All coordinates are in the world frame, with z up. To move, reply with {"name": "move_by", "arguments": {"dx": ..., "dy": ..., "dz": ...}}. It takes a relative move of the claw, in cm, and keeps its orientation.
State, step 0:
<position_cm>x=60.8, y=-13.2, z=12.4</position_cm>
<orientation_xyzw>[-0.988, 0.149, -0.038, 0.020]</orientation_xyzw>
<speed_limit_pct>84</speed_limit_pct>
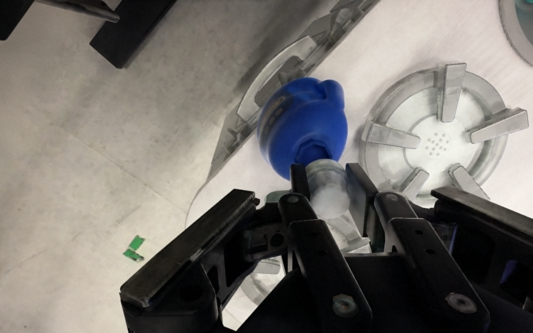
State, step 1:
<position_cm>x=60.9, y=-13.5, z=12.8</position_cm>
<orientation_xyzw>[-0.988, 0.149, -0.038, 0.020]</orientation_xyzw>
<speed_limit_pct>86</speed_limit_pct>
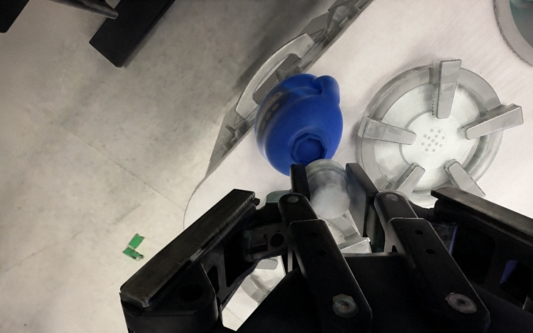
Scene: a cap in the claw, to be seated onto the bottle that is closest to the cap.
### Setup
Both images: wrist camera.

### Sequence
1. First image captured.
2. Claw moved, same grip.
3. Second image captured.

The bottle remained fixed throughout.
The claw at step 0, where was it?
x=60.8, y=-13.2, z=12.4
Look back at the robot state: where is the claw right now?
x=60.9, y=-13.5, z=12.8
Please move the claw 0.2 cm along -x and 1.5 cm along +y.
{"name": "move_by", "arguments": {"dx": -0.2, "dy": 1.5, "dz": 0.0}}
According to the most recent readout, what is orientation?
[-0.988, 0.149, -0.038, 0.020]
